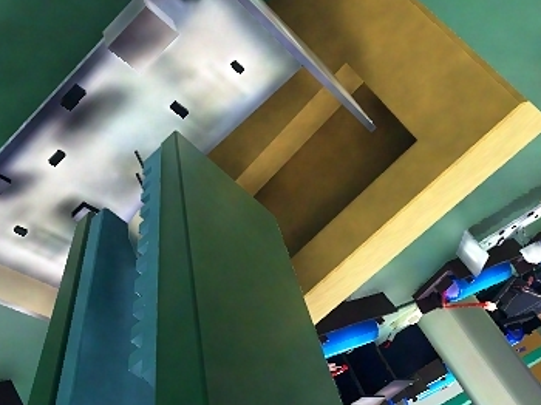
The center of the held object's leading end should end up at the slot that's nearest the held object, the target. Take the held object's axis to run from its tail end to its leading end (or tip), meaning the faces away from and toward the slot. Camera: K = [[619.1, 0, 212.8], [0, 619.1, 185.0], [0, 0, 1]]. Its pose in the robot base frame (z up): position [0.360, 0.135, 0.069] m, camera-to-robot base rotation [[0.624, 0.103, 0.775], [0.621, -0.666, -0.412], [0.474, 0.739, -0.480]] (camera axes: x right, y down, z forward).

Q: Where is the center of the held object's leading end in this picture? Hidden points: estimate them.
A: (220, 212)
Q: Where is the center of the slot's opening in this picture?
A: (258, 221)
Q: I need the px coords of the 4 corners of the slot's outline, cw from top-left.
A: (346, 62), (417, 140), (182, 360), (141, 282)
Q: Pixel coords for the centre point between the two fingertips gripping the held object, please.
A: (177, 222)
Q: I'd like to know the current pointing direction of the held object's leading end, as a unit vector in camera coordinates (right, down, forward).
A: [0.66, 0.44, 0.61]
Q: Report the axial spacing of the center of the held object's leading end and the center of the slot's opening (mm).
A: 9
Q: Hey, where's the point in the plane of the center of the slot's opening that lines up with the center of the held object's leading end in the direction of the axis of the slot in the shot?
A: (245, 215)
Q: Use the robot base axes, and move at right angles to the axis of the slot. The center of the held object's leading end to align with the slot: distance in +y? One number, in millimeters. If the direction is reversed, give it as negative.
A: 2
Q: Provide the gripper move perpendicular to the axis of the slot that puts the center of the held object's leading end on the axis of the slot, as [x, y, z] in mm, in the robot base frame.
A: [0.0, 1.6, 3.2]
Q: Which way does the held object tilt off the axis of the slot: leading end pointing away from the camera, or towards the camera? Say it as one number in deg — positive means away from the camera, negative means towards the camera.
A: -9
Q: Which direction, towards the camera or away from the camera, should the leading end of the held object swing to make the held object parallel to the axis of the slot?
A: Away
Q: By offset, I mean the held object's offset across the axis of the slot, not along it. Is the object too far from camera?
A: Yes
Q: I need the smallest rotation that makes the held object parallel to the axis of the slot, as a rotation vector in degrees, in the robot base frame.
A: [0, 20, 8]
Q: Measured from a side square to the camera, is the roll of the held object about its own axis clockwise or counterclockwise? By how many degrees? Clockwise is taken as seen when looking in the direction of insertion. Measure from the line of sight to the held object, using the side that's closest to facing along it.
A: 25 degrees clockwise
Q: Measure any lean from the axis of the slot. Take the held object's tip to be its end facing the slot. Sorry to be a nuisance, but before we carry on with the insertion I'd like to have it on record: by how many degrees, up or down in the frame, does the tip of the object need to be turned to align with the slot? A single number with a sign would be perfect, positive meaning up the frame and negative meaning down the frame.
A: +20°
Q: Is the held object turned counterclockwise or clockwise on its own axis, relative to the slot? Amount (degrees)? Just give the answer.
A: 0 degrees
